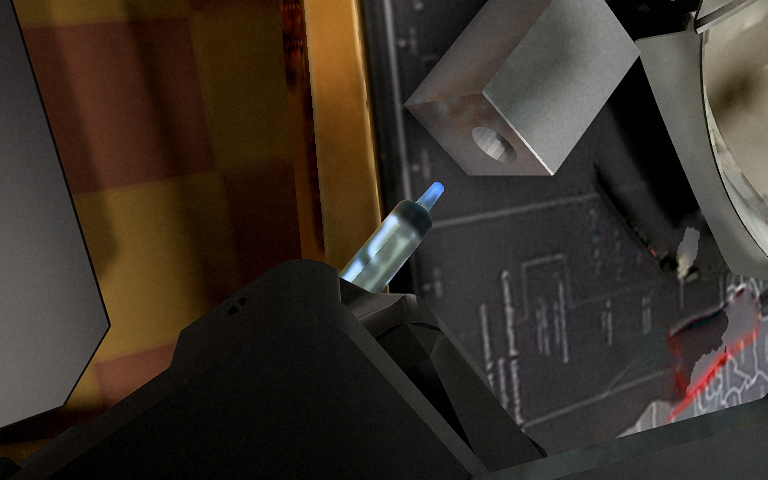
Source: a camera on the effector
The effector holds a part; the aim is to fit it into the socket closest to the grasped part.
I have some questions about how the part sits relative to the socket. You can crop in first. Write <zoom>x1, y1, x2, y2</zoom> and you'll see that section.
<zoom>300, 30, 610, 340</zoom>
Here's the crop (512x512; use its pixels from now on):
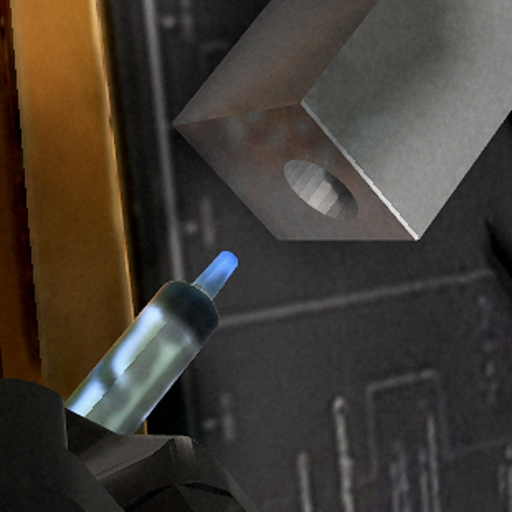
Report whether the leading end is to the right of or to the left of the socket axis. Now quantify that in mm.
5.4 mm left
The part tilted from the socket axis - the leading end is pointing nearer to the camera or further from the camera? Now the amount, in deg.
13° further
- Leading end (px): (230, 257)
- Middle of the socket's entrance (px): (320, 190)
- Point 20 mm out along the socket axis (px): (255, 277)
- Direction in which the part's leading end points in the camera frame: [0.57, -0.69, 0.46]
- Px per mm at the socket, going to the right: 5.8
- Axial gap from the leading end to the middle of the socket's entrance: 20.1 mm
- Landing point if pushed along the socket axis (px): (296, 170)
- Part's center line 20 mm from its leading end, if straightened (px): (161, 348)
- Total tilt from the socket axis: 13°
